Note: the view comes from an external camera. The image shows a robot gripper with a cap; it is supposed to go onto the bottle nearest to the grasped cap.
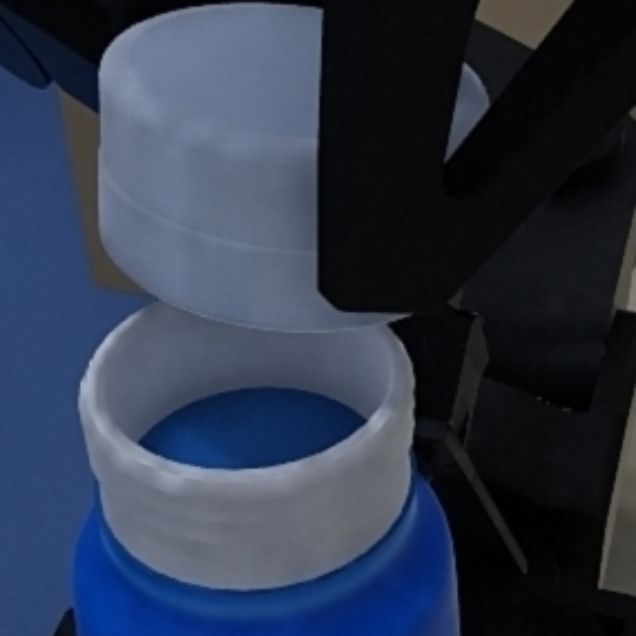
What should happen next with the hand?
Tilt the cap's rear end 7.1 deg to the left and 4.2 deg nearer to the camera, pivoting on its bottom. Move the cap 0.005 m to the left and 0.016 m nearer to the camera. Then slide it straight on.

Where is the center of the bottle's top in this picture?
x=248, y=370

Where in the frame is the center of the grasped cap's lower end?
x=288, y=235

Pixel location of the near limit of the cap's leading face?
x=301, y=335

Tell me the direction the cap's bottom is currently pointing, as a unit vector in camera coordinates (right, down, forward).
[-0.15, 0.82, 0.56]

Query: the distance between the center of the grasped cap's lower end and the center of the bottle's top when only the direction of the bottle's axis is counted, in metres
0.006 m

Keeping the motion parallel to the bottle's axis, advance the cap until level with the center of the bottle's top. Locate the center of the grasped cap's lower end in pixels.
x=291, y=278
